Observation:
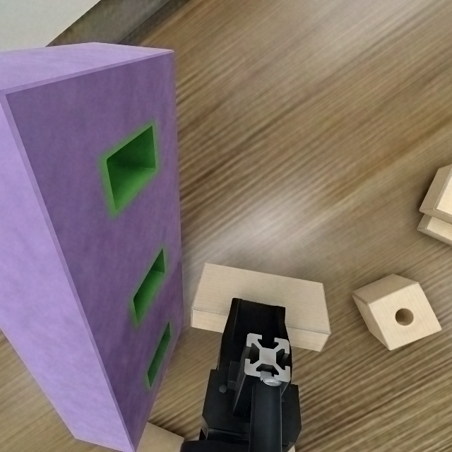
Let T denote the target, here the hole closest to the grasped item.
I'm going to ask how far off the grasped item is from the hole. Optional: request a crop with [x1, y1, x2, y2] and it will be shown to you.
[60, 170, 340, 450]
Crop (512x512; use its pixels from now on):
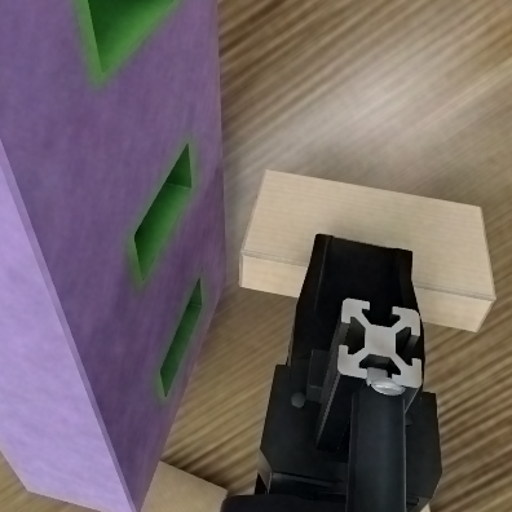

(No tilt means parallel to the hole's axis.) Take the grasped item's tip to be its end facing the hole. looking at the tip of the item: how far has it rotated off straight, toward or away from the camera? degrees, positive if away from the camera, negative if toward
-4°

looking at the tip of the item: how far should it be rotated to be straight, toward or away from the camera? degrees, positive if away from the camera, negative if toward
+4°

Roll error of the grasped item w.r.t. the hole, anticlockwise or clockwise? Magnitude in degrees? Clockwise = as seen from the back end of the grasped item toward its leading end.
0°

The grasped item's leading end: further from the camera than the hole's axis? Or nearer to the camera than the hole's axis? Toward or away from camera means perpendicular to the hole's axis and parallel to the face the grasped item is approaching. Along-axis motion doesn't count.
further

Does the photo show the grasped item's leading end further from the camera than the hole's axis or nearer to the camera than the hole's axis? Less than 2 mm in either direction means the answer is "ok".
further

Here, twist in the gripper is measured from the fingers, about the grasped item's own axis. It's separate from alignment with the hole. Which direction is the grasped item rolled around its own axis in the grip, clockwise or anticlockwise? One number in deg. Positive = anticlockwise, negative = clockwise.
-2

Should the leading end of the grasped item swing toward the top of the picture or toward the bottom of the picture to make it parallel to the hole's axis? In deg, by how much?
up, 1°

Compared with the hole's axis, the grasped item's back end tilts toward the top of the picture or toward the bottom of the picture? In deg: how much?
up, 1°

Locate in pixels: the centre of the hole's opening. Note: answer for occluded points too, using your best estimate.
(166, 208)

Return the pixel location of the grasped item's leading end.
(251, 225)

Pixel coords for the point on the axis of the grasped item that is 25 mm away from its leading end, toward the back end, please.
(344, 242)

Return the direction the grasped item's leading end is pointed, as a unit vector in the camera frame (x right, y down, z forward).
[-0.98, -0.17, 0.05]

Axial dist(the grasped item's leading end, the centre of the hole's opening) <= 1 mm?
no

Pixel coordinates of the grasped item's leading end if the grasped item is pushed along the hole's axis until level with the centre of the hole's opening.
(189, 212)

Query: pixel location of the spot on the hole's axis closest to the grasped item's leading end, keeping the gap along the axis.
(237, 222)
